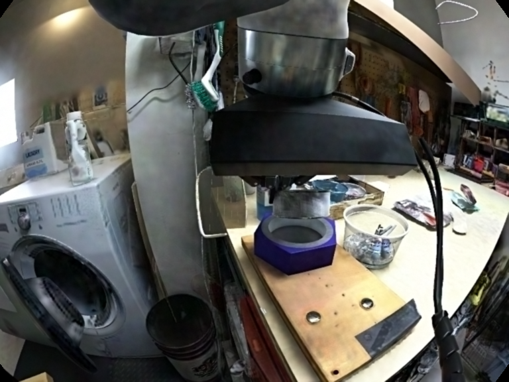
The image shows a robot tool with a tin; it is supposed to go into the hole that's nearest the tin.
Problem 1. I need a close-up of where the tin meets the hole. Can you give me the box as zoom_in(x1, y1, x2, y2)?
zoom_in(220, 170, 350, 300)
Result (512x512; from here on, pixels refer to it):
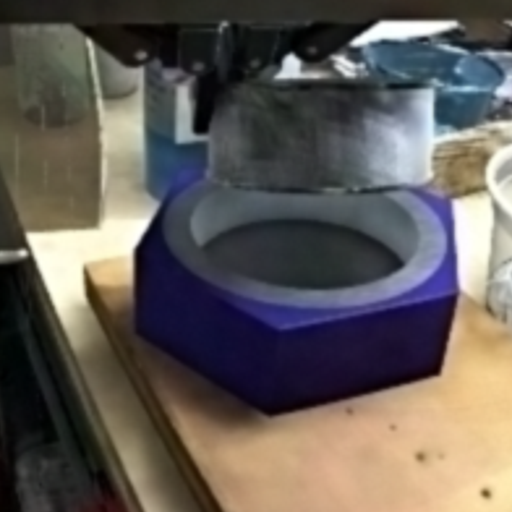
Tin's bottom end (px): (319, 176)
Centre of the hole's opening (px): (305, 224)
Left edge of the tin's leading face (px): (206, 174)
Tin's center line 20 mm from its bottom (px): (320, 122)
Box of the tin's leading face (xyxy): [206, 161, 432, 195]
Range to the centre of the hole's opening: 31.5 cm
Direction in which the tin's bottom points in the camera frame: [0.00, 1.00, 0.04]
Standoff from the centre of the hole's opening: 18.2 mm
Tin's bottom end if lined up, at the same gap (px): (309, 181)
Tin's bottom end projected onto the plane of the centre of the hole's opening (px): (315, 219)
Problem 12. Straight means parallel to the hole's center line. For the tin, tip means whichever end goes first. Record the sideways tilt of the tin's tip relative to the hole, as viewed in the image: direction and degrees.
Right, 4°
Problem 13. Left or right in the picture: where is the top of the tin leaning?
Left
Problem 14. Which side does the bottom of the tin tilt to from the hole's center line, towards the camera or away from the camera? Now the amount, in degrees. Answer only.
18° towards
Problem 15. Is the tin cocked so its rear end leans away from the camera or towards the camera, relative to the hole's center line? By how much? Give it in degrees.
18° away
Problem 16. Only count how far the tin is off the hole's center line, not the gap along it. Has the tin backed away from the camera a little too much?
Yes
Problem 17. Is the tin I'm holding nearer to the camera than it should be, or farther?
It's farther than it should be.
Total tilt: 18°
